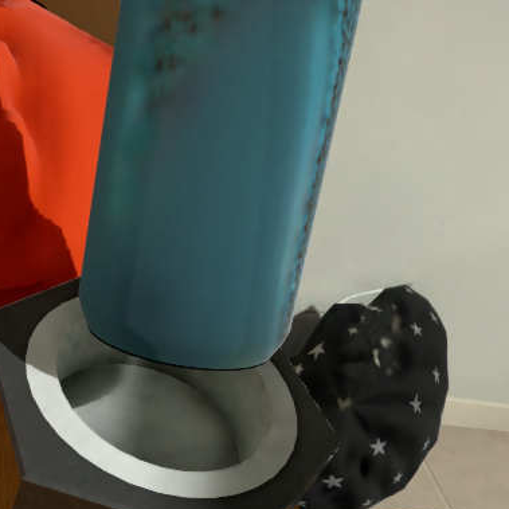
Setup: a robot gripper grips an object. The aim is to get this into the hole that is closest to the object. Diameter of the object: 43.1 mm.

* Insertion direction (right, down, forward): [-0.36, 0.73, 0.58]

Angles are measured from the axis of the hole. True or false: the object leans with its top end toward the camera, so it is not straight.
False

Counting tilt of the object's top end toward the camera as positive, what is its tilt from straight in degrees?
-18°
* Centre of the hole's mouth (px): (169, 380)

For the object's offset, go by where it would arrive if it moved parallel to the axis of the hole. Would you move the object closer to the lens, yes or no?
Yes
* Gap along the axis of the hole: 9.9 mm
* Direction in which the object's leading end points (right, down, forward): [-0.19, 0.93, 0.31]

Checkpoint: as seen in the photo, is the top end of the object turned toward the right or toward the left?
left

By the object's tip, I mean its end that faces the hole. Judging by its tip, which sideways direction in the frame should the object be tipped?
Left
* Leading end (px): (180, 337)
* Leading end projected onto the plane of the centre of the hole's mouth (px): (165, 371)
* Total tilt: 22°
